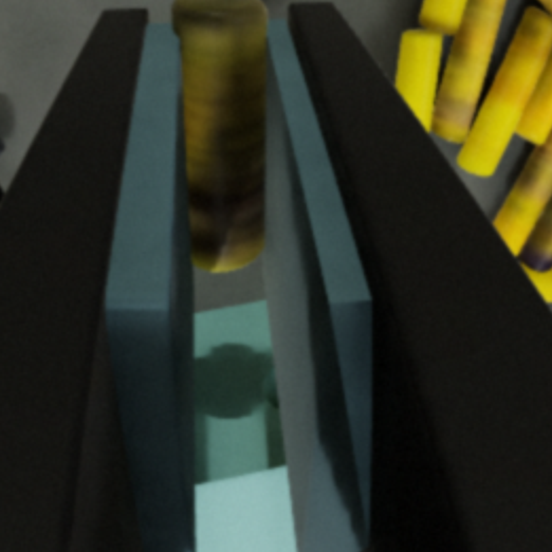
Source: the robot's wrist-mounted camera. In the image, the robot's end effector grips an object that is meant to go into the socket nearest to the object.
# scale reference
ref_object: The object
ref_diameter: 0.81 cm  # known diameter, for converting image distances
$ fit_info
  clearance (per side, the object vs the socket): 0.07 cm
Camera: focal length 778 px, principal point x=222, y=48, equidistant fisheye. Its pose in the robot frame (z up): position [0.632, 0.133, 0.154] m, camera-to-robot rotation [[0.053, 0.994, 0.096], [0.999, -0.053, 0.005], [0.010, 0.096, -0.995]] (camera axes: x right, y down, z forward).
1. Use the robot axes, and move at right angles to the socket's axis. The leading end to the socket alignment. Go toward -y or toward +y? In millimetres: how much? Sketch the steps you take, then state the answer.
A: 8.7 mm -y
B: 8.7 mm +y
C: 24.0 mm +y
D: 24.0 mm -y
Move to the right ≈ 8.2 mm, along [0.02, 1.00, 0.06]
Move away from the viewer ≈ 8.0 mm, along [-0.31, 0.06, -0.95]
y: 8.2 × 1.0 + 8.0 × 0.06 = 8.7 mm
Answer: B
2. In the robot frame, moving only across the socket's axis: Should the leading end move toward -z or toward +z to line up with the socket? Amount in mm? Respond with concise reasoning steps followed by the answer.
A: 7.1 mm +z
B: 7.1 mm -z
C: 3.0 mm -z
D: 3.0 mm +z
Move to the right ≈ 8.2 mm, along [0.02, 1.00, 0.06]
Move away from the viewer ≈ 8.0 mm, along [-0.31, 0.06, -0.95]
z: 8.2 × 0.06 + 8.0 × -0.95 = -7.1 mm
Answer: B
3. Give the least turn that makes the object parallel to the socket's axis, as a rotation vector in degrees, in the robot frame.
[1, 1, 2]
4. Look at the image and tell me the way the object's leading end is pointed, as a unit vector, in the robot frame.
[0.96, -0.03, -0.29]
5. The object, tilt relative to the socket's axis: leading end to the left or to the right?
left
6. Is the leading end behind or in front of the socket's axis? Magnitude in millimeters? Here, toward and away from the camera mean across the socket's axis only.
in front, 8.0 mm
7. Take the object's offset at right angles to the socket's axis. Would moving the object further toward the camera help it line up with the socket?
No
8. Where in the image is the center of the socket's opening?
x=299, y=386
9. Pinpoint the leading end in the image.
x=225, y=256
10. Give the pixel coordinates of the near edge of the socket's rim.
x=300, y=414
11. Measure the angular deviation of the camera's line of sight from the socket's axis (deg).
42°
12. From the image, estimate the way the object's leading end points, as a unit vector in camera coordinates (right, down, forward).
[0.01, 0.92, 0.38]
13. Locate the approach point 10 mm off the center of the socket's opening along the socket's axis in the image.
x=300, y=333
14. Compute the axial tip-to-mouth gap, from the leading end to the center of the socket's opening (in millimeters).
29.2 mm
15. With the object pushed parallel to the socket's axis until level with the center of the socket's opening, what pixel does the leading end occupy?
x=235, y=434
